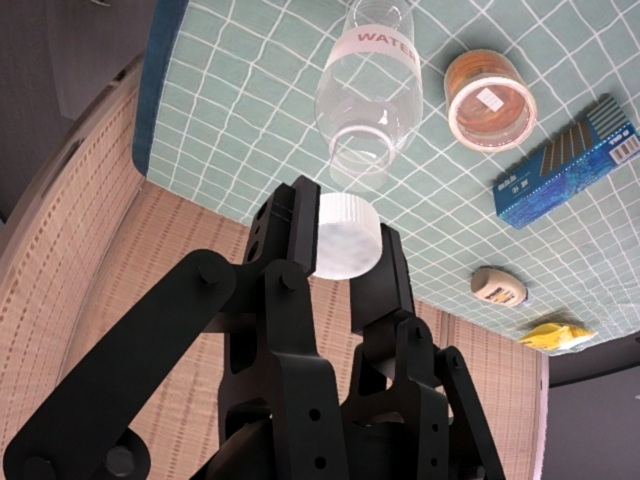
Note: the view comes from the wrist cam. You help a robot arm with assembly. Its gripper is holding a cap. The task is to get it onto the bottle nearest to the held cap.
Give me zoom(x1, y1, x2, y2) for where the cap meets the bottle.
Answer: zoom(250, 80, 450, 280)
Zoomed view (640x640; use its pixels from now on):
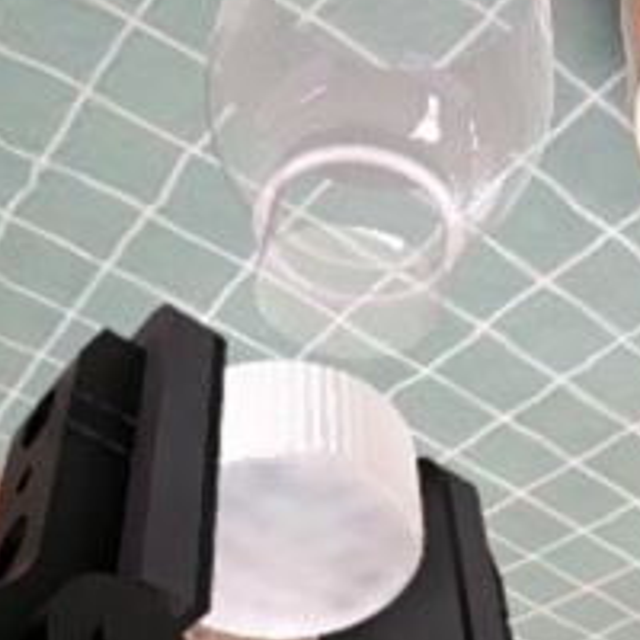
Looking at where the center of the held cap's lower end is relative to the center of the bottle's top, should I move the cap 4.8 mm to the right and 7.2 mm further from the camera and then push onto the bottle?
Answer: No. Swing the cap's rear end 8.4° to the left and 10.5° further from the camera, pivoting on its leading end. Then make that move, and push it straight on.
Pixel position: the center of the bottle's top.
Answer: [347, 296]
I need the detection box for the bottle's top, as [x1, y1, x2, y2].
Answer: [253, 224, 443, 359]
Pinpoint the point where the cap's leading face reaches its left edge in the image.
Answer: [141, 454]
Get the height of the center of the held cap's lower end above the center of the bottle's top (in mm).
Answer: 34.7
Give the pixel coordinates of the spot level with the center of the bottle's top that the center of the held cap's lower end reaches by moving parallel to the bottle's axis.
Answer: [318, 252]
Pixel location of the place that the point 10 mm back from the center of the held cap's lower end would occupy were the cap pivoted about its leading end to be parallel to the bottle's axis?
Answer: [263, 540]
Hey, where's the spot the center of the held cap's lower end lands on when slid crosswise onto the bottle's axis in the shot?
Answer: [313, 506]
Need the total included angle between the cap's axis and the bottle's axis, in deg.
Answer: 13.4
